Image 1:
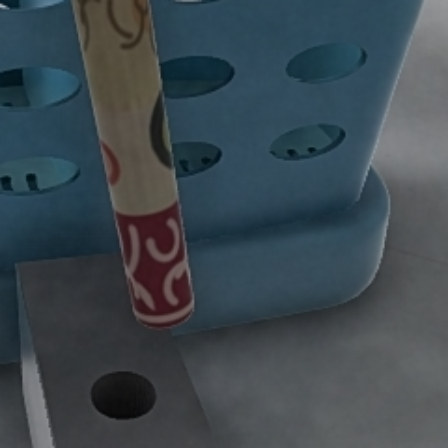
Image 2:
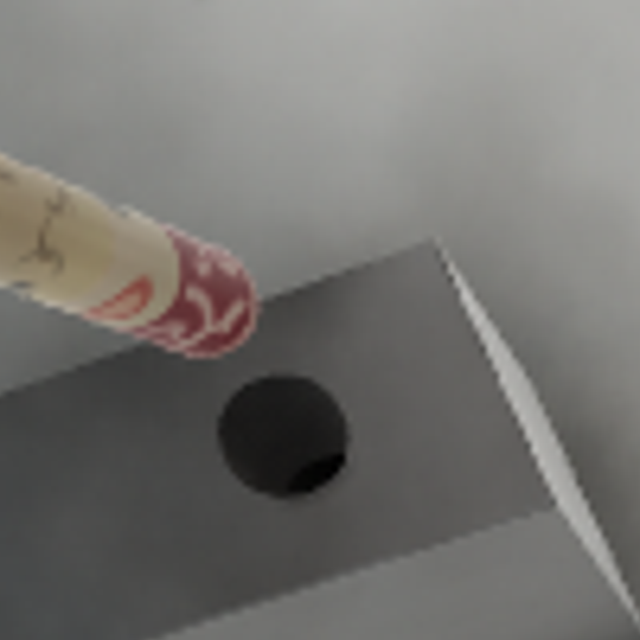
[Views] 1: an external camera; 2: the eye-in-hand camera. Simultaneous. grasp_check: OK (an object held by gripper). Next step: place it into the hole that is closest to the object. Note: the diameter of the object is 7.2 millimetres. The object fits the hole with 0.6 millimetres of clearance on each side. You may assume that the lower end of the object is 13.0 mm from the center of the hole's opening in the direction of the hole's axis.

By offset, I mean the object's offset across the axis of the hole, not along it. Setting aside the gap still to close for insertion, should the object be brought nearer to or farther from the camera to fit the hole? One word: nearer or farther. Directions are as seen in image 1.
nearer
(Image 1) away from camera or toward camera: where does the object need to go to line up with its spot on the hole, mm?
toward camera, 1 mm
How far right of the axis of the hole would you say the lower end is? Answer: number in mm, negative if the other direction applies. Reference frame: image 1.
4
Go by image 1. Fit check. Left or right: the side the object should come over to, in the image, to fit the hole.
Left
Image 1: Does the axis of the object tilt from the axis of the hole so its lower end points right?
Yes
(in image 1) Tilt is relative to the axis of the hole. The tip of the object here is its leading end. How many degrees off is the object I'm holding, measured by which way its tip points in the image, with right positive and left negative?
12°
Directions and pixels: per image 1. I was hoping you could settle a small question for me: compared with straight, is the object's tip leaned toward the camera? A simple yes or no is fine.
Yes
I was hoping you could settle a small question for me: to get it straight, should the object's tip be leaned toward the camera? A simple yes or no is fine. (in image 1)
No
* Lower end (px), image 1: (165, 315)
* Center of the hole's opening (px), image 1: (123, 394)
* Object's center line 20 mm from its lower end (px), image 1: (138, 162)
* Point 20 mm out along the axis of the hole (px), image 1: (130, 271)
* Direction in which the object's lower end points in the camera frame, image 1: [0.15, 0.84, 0.53]
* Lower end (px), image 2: (208, 304)
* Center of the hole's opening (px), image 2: (283, 435)
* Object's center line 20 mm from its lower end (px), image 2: (97, 259)
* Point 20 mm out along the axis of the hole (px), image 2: (200, 330)
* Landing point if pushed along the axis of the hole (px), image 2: (261, 372)
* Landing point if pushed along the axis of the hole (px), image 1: (158, 391)
